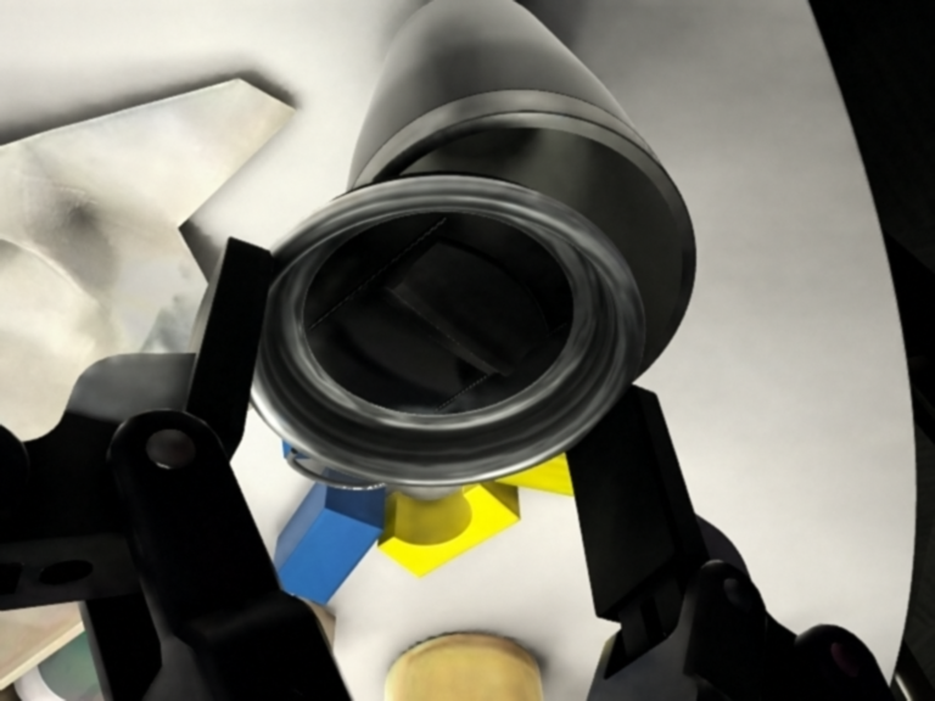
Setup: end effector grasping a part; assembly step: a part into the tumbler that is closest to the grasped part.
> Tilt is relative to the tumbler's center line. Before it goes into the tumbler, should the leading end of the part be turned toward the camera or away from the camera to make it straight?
away

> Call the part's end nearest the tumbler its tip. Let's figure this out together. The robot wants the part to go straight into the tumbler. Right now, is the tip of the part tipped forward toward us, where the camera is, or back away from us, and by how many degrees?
Forward toward us, 9 degrees.

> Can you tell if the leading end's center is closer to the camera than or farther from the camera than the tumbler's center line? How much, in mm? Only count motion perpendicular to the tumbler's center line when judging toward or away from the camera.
closer, 1.9 mm

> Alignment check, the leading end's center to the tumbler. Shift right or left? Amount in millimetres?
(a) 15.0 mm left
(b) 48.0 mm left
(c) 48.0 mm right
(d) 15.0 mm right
d
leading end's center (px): (439, 319)
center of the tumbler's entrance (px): (515, 291)
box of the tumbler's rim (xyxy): [348, 127, 682, 418]
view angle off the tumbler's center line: 32°
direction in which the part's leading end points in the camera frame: [-0.07, -0.69, 0.72]
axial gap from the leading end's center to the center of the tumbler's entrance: 9.5 mm
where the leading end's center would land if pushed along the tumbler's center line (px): (438, 293)
